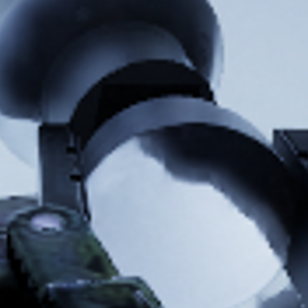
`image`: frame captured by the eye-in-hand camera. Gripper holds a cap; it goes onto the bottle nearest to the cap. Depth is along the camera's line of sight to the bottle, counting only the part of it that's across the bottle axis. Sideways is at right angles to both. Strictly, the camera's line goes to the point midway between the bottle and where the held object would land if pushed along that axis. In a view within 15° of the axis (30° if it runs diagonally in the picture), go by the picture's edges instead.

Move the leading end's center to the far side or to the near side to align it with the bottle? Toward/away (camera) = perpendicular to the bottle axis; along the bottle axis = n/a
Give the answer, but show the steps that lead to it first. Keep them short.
Leading end at (169, 185), bottle at (142, 130)
Gap along the axis ≈ 14.1 mm
Pushed straight on, it lands at (143, 146)
Its miss has a component of 14.8 px to the far side
Scale that way ≈ 3.86 px/mm
Offset = 14.8 / 3.86 = 3.8 mm
Answer: near side
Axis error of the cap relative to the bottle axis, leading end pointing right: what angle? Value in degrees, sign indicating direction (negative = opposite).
6
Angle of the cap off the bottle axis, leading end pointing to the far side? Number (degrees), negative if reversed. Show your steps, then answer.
If it were straight, the cap would be seen about 42° from end-on
It's seen about 28° from end-on
Its tail end leans 42 - 28 = 14° to the near side, so its leading end points to the far side
Answer: 14
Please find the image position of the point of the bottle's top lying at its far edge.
(176, 180)
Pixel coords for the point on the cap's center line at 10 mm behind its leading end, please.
(178, 209)
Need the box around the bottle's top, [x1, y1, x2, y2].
[65, 59, 217, 194]
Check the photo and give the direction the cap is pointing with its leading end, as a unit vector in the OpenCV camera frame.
[0.06, -0.37, 0.93]
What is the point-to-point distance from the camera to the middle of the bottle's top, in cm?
18.2 cm
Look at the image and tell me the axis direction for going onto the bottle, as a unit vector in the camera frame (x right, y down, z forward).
[-0.17, -0.50, 0.85]
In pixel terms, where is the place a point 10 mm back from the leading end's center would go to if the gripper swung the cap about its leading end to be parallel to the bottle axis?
(190, 216)
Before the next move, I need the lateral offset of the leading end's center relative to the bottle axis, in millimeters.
4.1
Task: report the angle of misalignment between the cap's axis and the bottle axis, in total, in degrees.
16
